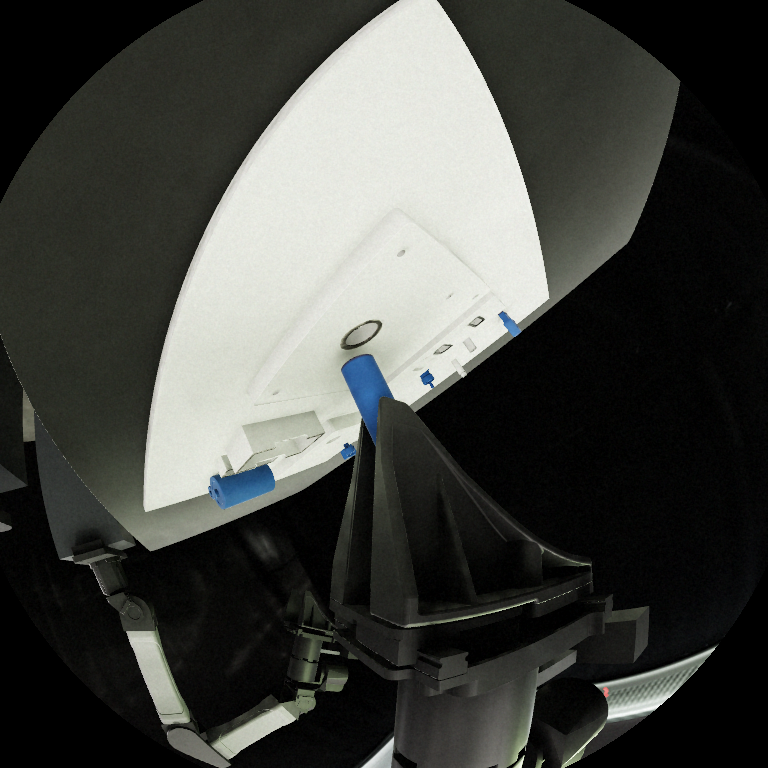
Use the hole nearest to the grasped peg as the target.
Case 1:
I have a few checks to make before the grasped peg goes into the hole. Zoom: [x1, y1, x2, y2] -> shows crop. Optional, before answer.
[260, 290, 390, 420]
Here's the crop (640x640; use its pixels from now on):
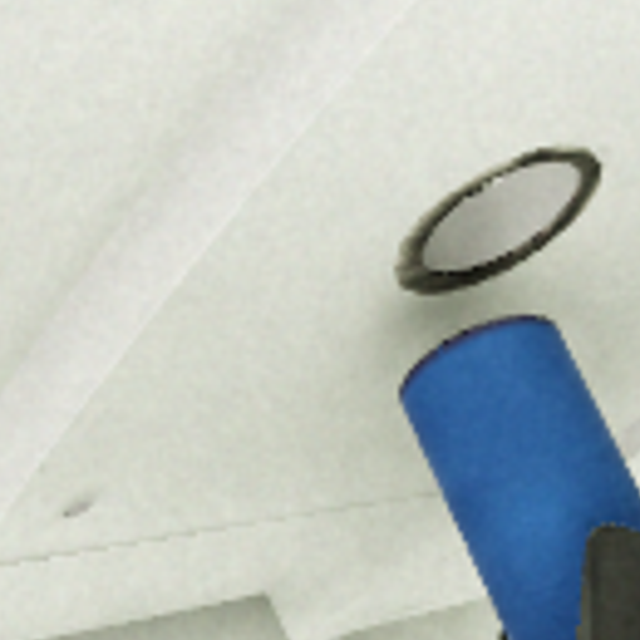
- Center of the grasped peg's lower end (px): (477, 361)
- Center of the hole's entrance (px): (503, 221)
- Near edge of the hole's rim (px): (484, 185)
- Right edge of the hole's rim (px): (581, 175)
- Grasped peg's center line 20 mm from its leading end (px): (570, 556)
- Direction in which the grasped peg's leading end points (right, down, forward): [-0.43, -0.85, 0.30]
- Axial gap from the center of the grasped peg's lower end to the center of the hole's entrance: 12 mm
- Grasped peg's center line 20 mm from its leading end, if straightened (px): (589, 550)
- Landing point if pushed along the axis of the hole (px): (415, 254)
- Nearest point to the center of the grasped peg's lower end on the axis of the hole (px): (566, 323)
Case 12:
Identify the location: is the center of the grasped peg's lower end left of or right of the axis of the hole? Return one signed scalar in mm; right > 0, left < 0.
-9
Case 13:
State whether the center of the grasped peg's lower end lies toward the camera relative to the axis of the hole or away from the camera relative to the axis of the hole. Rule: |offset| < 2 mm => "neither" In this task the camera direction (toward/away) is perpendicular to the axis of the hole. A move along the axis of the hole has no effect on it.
Toward
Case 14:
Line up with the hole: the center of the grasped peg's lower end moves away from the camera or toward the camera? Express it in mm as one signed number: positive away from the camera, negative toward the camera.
4
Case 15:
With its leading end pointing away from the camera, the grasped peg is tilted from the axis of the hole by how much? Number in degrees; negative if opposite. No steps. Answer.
3
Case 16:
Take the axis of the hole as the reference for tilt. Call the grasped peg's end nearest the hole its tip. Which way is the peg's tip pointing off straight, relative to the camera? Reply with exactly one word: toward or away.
away
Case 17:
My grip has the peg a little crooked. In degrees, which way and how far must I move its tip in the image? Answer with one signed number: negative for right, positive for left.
5°
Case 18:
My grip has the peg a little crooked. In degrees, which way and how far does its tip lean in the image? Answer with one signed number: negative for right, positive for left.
-5°
